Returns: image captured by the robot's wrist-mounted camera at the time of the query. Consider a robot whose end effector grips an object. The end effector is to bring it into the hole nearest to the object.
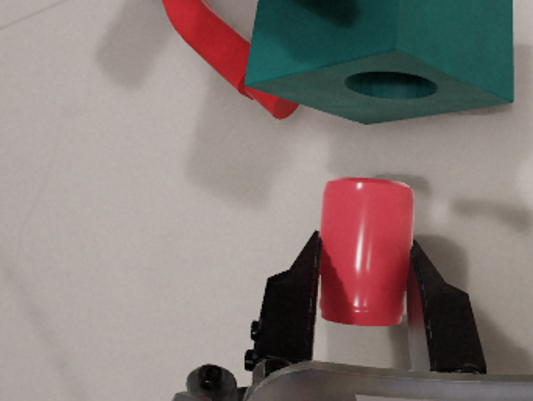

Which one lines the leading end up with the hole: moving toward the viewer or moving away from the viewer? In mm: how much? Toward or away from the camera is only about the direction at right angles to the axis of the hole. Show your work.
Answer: Leading end at [369, 181], hole at [390, 86]
Gap along the axis ≈ 28.5 mm
Pushed straight in, it lands at [376, 90]
Its miss has a component of 4.9 px away from the viewer
Scale that way ≈ 0.92 px/mm
Offset = 4.9 / 0.92 = 5.3 mm
Answer: toward, 5.3 mm

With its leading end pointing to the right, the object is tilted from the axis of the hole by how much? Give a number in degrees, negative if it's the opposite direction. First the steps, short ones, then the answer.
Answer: Leading end at [369, 181]
30 mm back along its center line: [363, 280]
If it were straight, that would be at [363, 280]
The difference has a component of 0.6 px to the left
At about 3.43 px/mm, that's 0.6 / 3.43 = 0.2 mm
Its rear end leans asin(0.2 / 30) = 0° that way
Answer: 0
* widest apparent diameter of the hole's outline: 95 px
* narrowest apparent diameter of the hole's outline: 27 px
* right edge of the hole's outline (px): [438, 89]
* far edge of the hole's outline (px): [389, 98]
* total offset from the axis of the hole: 7.0 mm
